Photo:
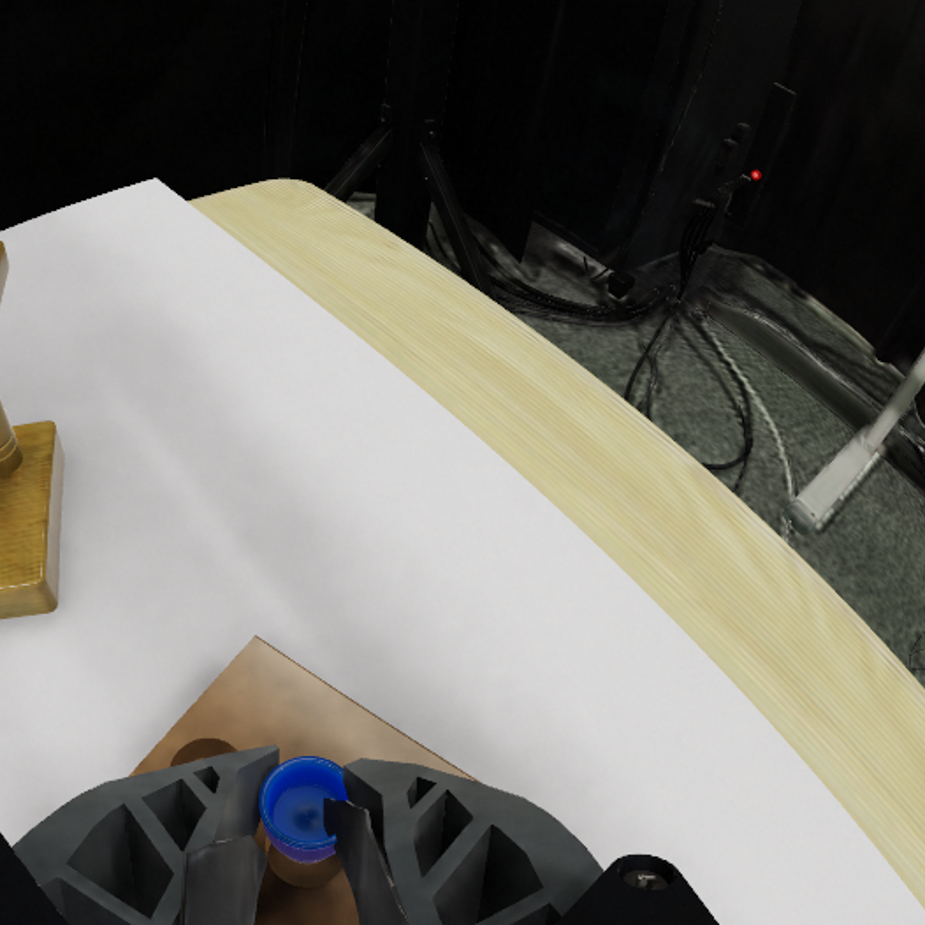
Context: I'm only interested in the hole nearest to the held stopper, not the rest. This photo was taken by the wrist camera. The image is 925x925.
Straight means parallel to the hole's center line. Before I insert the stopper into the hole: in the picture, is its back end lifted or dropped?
Lifted
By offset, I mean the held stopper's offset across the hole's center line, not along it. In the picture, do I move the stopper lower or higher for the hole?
Move it higher in the picture.
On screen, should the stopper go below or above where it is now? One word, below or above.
above
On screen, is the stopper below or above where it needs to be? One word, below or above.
below
